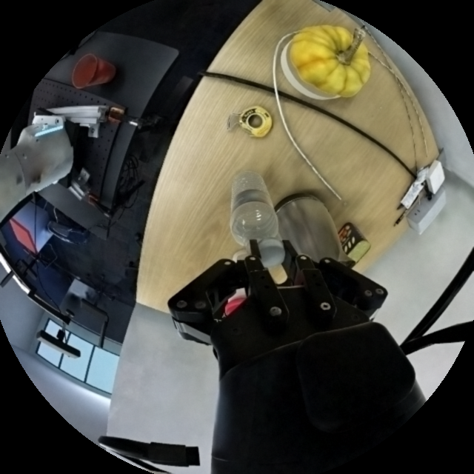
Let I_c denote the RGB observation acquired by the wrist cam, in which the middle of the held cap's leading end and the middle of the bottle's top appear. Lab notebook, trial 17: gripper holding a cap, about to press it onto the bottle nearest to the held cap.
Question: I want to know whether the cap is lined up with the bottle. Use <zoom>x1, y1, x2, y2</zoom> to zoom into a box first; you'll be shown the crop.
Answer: <zoom>240, 180, 340, 280</zoom>
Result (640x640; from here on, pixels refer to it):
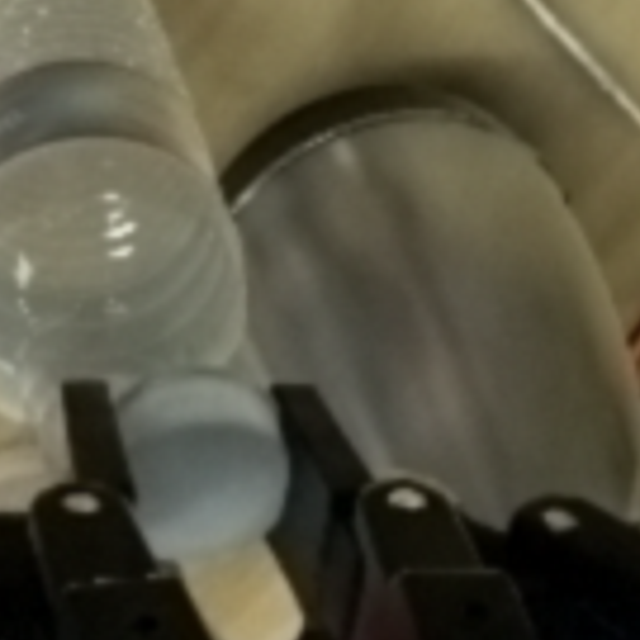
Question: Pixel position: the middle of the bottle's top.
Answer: [110, 430]
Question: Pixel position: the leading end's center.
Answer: [190, 445]
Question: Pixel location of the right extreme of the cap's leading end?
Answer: [284, 428]
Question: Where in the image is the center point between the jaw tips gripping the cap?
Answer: [184, 436]
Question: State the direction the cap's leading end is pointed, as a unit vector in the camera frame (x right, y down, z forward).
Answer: [0.02, -0.53, 0.85]
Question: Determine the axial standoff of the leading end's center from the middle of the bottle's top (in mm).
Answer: 23.2
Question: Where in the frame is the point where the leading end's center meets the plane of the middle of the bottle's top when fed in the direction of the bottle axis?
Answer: [170, 349]
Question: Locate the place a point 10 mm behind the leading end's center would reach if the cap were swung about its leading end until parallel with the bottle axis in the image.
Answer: [199, 493]
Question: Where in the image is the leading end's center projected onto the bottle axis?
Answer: [122, 527]
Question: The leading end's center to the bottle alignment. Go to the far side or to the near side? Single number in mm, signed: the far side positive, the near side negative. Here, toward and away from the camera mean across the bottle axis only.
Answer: 15.9
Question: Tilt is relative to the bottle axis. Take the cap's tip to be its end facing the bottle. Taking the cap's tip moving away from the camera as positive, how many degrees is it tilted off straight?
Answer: 7°
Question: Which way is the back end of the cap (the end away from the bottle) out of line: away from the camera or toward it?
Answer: Toward it
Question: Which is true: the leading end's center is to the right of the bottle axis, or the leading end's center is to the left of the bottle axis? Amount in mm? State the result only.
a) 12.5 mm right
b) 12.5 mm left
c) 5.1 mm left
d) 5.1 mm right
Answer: a
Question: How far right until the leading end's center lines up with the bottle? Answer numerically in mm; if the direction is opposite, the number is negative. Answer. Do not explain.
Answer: -12.5
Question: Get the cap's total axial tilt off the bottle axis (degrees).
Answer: 7
